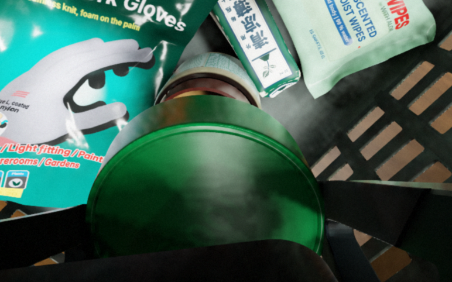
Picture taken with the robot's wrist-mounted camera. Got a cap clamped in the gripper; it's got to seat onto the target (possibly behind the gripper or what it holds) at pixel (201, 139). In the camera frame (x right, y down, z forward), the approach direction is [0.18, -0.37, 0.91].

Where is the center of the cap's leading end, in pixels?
(202, 192)

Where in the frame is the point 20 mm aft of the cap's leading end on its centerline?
(203, 232)

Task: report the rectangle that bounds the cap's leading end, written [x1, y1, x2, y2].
[101, 94, 307, 270]

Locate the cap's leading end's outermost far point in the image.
(185, 269)

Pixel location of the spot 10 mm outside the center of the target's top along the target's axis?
(199, 147)

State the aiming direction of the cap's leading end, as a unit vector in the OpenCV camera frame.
[0.07, -0.38, 0.92]

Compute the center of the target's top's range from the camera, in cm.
19.6 cm

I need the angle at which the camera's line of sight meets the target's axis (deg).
25°

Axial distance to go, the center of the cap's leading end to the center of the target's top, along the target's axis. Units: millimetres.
77 mm

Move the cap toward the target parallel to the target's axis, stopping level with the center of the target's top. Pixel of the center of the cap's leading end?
(216, 111)

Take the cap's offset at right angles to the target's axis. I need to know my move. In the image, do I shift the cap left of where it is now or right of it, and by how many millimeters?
Left of it, 5 mm

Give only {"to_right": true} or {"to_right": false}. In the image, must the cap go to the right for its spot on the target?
{"to_right": false}

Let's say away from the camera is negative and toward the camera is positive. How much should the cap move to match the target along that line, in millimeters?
-18 mm

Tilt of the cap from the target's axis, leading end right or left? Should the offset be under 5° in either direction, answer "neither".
Left

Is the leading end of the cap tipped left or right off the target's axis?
Left

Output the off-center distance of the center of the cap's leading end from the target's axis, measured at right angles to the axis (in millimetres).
18 mm
